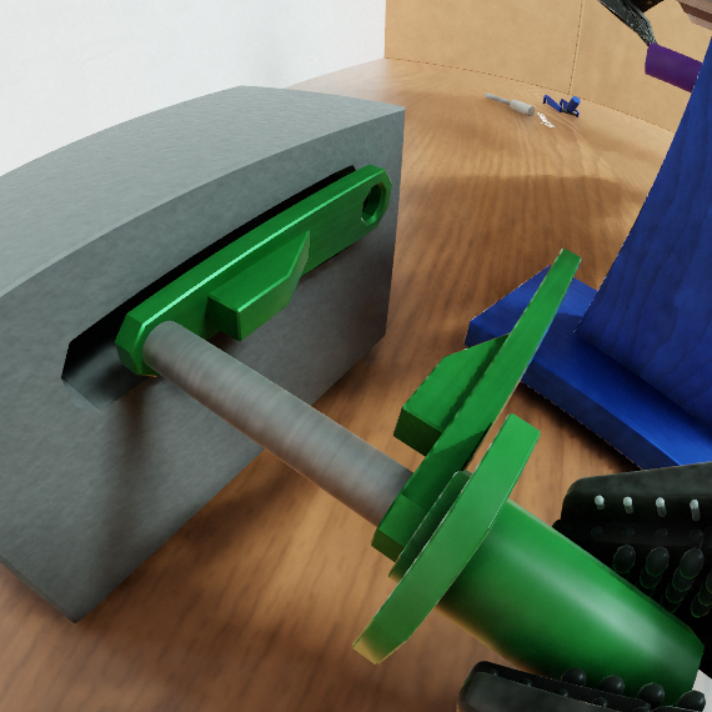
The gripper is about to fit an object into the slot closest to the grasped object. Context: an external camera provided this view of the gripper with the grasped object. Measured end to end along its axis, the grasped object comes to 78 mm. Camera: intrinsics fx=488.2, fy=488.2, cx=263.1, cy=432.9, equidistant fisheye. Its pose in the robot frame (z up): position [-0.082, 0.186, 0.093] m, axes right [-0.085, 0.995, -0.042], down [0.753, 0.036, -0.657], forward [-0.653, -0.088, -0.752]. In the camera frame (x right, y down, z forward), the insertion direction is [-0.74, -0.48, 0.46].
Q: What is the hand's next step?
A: Tilt the object's rear end 3° toward the top of the picture and 4° nearer to the camera, pivoting on its leading end. Move the object 5.3 mm toward the bottom of the picture and 3.1 mm nearer to the camera. Then guide it straight in.
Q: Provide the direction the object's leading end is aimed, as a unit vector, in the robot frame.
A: [-0.59, -0.81, 0.08]
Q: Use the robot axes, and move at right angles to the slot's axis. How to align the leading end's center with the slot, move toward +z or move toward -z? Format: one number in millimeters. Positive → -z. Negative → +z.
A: 2.4
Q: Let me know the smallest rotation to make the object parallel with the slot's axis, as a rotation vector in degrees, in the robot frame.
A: [4, -3, -1]
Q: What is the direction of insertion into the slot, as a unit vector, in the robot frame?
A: [-0.60, -0.80, 0.00]
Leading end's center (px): (274, 246)
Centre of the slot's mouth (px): (246, 268)
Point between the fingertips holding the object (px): (520, 605)
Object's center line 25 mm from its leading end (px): (403, 308)
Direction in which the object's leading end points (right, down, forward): [-0.76, -0.52, 0.39]
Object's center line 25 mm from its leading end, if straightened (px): (404, 298)
